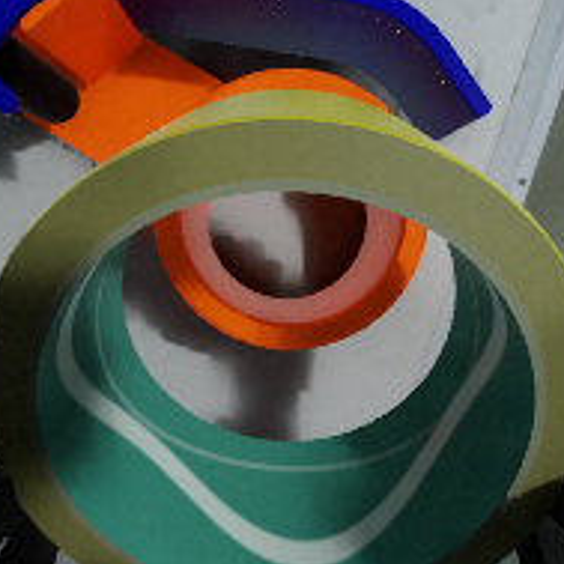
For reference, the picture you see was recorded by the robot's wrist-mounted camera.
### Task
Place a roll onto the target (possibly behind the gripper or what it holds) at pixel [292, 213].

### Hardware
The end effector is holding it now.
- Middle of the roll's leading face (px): (288, 308)
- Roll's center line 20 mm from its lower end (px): (287, 352)
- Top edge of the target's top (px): (292, 67)
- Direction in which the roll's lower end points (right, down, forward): [0.01, -0.42, 0.91]
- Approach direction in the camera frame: [-0.03, -0.12, 0.99]
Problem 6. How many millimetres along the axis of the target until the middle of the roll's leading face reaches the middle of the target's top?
Unclear when looking along the axis: roughly 12 to 28 mm. A side view would help.
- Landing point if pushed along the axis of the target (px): (286, 297)
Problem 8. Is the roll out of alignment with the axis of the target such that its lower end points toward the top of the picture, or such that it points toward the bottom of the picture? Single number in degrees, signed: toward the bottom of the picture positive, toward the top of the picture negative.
-17.9
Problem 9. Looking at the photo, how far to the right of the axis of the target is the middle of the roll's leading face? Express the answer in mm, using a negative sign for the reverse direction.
-1.6
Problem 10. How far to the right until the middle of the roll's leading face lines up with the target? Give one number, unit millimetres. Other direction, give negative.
+1.6
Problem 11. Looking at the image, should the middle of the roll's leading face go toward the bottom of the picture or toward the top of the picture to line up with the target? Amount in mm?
22.6 mm up
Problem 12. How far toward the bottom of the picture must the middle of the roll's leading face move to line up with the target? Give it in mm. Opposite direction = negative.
-22.6
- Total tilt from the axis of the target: 18.0°
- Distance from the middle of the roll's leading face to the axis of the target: 22.6 mm
